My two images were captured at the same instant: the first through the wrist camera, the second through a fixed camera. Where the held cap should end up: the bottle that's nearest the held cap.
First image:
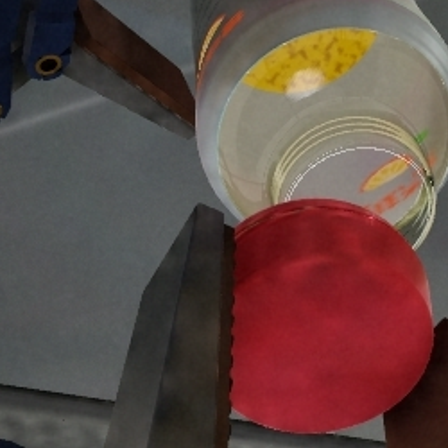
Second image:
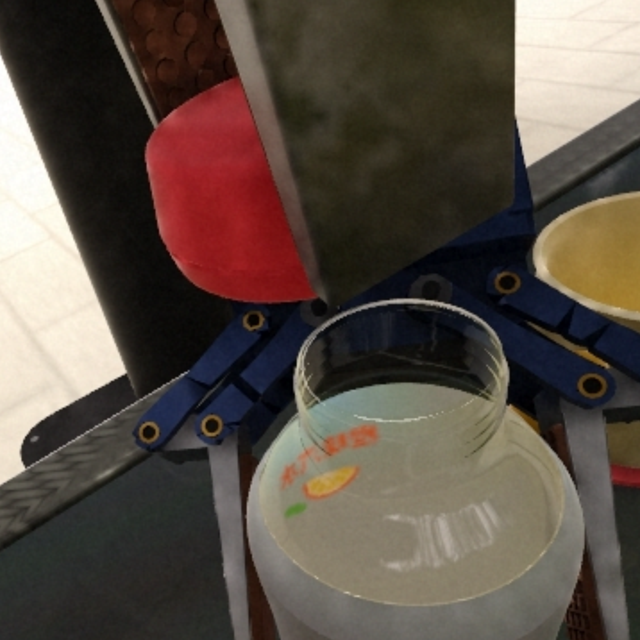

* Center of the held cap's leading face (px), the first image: (308, 288)
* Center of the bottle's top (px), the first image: (358, 214)
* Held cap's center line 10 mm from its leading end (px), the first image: (314, 323)
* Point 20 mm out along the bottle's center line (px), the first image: (376, 272)
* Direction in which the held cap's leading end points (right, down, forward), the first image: [-0.06, -0.62, 0.78]
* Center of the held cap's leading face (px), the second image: (305, 229)
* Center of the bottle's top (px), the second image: (394, 355)
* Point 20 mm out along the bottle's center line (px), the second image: (390, 237)
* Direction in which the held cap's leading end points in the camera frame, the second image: [0.28, 0.71, 0.64]
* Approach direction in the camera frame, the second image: [0.25, 0.72, 0.64]
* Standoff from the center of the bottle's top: 20.5 mm
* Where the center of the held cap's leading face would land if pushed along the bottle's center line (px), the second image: (320, 343)
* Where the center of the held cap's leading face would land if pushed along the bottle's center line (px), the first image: (295, 227)
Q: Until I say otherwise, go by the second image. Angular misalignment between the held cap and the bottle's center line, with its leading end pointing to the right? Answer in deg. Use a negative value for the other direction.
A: 2
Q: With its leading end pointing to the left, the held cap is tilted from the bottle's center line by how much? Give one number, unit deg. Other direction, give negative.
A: -2
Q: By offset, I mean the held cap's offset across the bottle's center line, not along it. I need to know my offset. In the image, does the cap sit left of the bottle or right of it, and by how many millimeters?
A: Left of it, 11.1 mm
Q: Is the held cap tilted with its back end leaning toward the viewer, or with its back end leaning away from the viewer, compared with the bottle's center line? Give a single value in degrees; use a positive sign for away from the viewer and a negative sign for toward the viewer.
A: -1
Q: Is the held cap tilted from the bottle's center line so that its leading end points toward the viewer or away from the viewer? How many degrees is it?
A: 1° away
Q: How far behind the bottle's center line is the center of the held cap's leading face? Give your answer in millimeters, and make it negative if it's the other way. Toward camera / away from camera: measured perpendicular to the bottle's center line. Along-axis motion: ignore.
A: 4.9
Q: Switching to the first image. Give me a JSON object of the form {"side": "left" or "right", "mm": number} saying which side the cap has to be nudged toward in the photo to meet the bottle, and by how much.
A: {"side": "right", "mm": 12.0}
